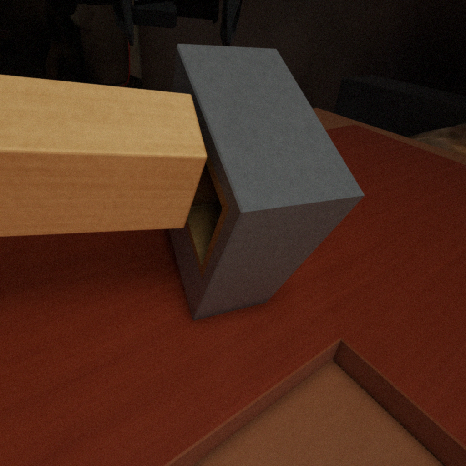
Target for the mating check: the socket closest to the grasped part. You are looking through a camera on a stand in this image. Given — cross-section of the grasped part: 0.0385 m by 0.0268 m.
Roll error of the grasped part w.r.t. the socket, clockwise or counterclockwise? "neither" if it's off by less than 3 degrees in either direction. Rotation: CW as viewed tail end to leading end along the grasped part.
neither
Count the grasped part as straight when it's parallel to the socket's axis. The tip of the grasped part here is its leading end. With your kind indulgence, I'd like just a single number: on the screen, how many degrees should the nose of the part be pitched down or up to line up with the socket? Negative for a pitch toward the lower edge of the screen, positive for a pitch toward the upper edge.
+6°
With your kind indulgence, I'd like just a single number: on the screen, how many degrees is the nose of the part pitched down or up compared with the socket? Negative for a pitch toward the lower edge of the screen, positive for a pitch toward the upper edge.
-6°
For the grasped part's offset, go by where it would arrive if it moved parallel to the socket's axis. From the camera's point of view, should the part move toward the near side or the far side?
Toward the far side.
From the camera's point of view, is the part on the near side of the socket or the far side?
The near side.
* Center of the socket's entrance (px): [199, 208]
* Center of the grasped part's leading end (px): [187, 166]
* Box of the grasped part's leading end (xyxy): [173, 93, 208, 228]
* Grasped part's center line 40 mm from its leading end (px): [57, 163]
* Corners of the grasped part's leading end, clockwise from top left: [191, 93], [208, 156], [184, 228], [173, 173]
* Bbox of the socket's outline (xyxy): [183, 138, 222, 266]
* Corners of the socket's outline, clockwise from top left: [197, 138], [222, 208], [201, 266], [183, 207]
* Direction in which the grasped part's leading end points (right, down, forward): [0.93, -0.05, 0.37]
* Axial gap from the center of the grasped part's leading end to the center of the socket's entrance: 5.0 mm
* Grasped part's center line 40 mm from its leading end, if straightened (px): [59, 176]
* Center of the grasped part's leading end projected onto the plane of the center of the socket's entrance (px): [201, 165]
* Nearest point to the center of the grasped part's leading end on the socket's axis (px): [186, 209]
